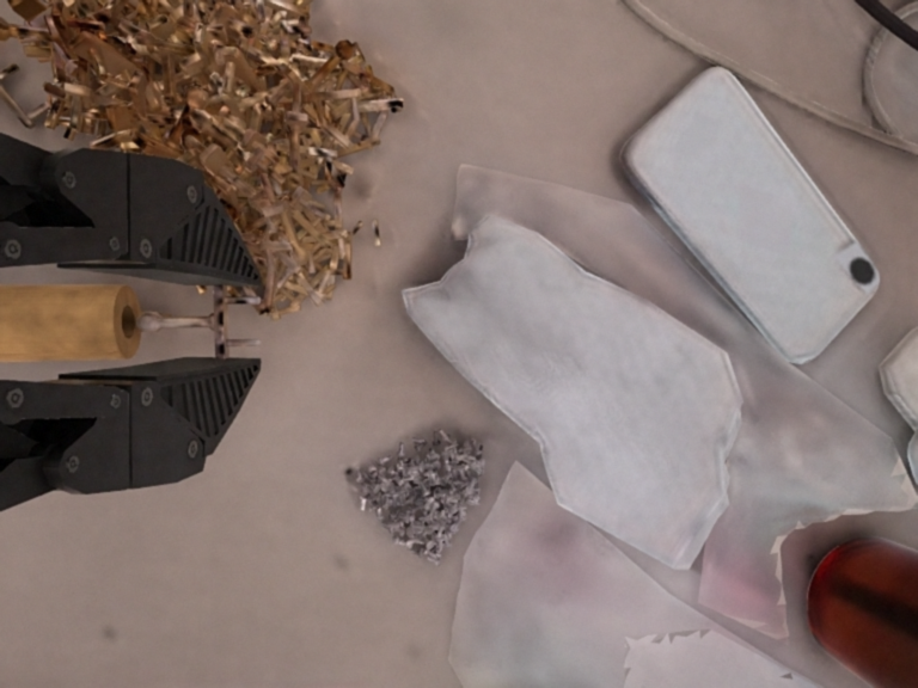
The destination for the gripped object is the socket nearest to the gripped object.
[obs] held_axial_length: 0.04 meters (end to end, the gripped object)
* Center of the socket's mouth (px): (128, 322)
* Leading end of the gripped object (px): (138, 322)
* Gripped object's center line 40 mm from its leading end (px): (260, 321)
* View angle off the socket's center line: 70 degrees
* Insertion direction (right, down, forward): [-0.98, 0.02, -0.19]
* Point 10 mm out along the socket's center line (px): (160, 321)
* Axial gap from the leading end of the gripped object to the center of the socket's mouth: 3 mm
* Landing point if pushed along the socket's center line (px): (130, 322)
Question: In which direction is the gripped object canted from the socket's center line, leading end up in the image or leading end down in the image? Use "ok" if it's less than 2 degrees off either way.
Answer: ok
